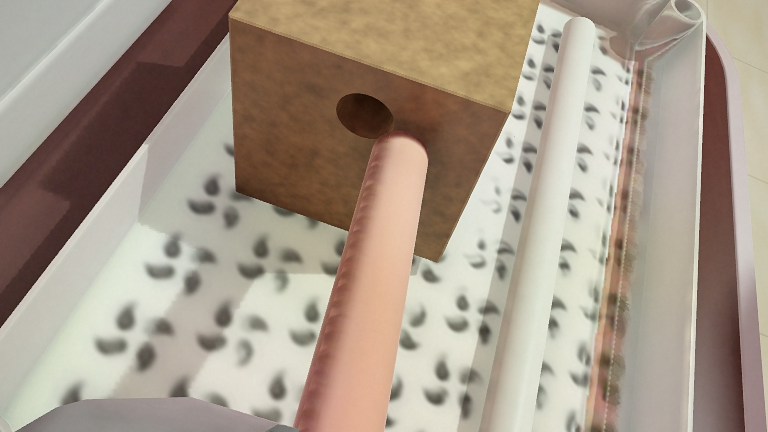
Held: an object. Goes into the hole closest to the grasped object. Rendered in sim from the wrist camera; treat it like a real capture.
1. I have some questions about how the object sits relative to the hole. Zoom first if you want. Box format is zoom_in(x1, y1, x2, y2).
zoom_in(240, 20, 530, 310)
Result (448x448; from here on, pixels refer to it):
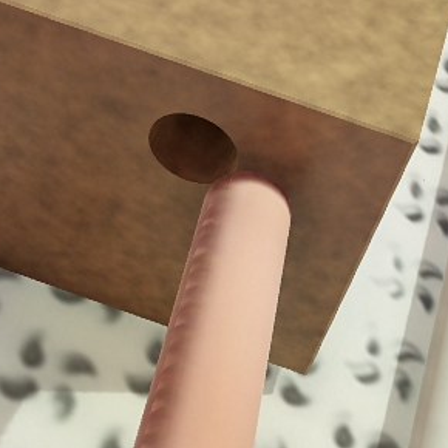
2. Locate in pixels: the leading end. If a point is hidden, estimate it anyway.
(247, 208)
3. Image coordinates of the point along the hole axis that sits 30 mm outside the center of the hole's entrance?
(134, 278)
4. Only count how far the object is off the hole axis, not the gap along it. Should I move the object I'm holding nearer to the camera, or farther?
I should move it nearer.
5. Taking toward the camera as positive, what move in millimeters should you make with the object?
2.2 mm
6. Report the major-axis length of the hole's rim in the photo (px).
94
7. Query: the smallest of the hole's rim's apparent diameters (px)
64
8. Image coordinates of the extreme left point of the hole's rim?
(149, 131)
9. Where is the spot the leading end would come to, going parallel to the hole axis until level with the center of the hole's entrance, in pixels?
(256, 186)
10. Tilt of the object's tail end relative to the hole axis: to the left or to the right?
Right
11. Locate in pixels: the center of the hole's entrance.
(192, 149)
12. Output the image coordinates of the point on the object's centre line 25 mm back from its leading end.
(227, 299)
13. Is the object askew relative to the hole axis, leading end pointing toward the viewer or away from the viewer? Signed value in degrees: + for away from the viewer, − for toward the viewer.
15
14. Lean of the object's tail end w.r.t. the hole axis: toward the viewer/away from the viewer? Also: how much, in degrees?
15 degrees toward
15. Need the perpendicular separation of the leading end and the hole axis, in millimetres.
12.9
